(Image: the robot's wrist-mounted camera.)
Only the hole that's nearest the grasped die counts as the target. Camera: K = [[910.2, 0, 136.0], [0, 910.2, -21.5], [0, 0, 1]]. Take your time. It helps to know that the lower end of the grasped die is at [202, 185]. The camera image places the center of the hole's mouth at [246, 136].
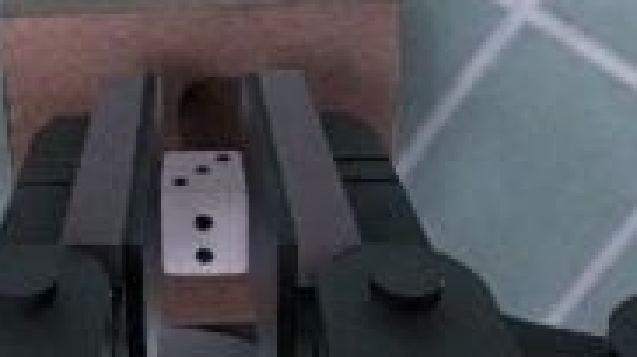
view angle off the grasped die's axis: 32 degrees
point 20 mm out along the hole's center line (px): [272, 220]
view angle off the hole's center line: 28 degrees
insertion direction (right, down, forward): [-0.02, -0.29, 0.96]
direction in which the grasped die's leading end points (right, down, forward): [0.05, -0.32, 0.94]
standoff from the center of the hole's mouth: 6 mm
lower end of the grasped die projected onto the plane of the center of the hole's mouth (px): [198, 163]
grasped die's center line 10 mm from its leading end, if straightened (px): [211, 230]

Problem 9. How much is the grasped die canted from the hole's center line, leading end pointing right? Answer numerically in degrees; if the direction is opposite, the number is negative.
5

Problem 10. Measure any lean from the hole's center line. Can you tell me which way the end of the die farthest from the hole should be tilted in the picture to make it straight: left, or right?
Right

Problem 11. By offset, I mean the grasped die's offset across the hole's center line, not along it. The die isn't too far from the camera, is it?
Yes, it is.

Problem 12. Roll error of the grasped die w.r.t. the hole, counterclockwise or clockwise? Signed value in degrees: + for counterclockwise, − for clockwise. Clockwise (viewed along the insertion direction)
1
